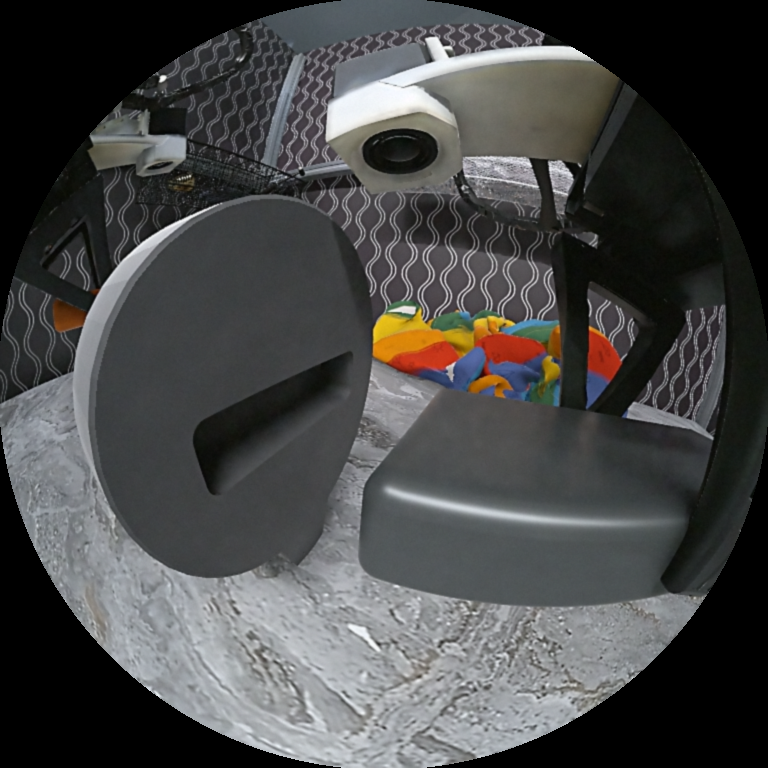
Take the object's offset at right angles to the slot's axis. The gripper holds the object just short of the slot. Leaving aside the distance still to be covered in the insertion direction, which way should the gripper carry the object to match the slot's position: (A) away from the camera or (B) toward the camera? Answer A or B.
A
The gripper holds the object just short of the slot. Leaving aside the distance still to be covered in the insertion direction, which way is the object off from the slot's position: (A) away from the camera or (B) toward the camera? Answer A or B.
B
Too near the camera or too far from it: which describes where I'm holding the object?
Too near the camera.
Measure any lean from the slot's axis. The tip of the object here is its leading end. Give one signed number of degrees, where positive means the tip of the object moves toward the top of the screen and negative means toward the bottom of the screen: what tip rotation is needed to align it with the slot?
4
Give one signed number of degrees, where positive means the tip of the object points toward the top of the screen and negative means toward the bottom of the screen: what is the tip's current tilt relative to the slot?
-4
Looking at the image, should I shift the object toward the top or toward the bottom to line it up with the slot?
Shift it toward the top of the image.
